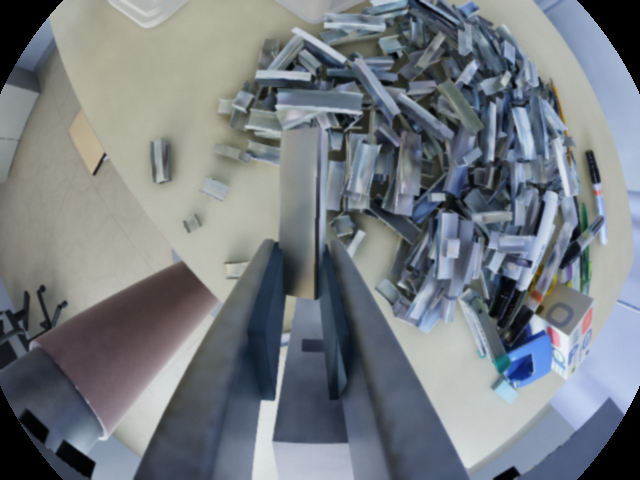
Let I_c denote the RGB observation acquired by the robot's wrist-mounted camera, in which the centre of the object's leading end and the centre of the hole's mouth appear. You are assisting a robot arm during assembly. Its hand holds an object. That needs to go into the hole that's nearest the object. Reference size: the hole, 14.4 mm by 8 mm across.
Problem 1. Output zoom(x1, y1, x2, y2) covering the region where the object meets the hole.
zoom(170, 140, 450, 420)
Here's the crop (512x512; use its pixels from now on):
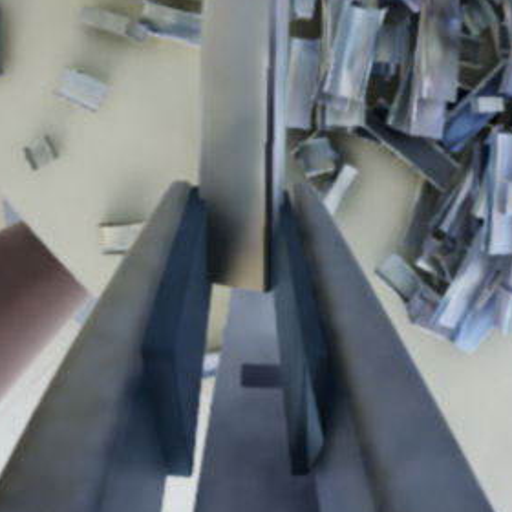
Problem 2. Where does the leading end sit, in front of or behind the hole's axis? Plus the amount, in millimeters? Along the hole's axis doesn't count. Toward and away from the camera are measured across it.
In front, 0.2 mm
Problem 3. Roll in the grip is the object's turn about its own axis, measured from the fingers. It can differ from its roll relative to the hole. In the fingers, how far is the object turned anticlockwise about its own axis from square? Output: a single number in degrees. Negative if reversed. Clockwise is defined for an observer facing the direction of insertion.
-23.7
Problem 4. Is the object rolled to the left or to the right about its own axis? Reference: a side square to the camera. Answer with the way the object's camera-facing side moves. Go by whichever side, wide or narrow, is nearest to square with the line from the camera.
Left
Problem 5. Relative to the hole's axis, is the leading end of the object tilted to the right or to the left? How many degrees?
Right, 0.9 degrees
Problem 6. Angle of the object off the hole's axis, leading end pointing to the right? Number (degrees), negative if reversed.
0.9
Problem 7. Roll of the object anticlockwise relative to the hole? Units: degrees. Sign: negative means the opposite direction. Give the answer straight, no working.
-21.3
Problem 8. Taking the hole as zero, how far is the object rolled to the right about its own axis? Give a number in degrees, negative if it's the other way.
-21.3
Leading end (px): [239, 280]
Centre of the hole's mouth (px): [279, 376]
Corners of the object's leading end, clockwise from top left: [198, 280], [215, 269], [281, 280], [268, 293]
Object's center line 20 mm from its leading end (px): [240, 162]
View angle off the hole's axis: 56.0 degrees
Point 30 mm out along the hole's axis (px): [287, 220]
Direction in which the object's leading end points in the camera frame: [-0.02, 0.99, 0.15]
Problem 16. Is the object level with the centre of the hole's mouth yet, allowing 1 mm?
No
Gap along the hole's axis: 19.2 mm
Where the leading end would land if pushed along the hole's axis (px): [238, 375]
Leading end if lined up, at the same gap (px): [284, 282]
